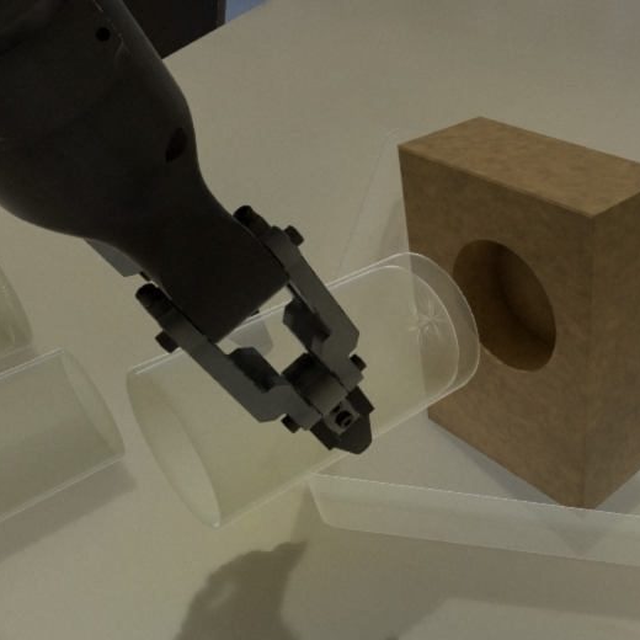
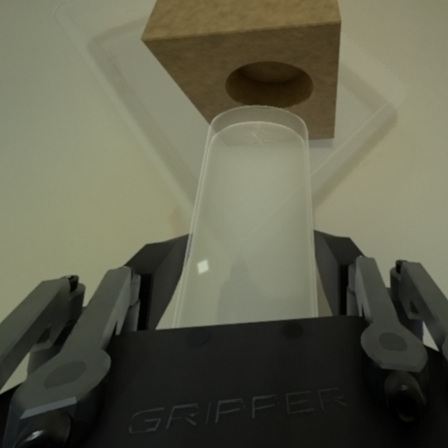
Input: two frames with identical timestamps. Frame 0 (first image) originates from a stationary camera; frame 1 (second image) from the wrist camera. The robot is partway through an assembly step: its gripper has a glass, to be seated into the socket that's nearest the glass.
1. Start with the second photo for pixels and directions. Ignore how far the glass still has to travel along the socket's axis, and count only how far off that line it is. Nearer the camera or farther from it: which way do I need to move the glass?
Farther from it.
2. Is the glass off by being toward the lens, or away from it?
Toward the lens, 8.7 mm.
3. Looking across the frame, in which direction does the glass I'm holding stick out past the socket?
To the left.
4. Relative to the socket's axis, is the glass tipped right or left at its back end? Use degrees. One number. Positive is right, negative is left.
-1
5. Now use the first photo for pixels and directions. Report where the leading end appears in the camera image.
[434, 318]
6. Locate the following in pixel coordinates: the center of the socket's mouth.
[501, 308]
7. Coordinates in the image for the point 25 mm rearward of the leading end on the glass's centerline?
[387, 342]
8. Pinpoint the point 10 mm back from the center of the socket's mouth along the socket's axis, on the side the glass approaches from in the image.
[486, 316]
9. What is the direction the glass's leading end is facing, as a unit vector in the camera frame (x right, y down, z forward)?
[0.70, -0.41, 0.58]
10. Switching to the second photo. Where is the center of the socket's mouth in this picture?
[270, 89]
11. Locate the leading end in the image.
[259, 127]
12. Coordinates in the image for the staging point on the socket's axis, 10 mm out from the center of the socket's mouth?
[269, 100]
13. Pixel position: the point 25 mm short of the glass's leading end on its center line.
[257, 165]
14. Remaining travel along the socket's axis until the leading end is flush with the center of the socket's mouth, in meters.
0.0365 m
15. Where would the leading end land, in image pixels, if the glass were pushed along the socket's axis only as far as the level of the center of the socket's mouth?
[261, 82]
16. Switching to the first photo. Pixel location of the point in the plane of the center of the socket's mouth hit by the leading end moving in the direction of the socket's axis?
[494, 286]
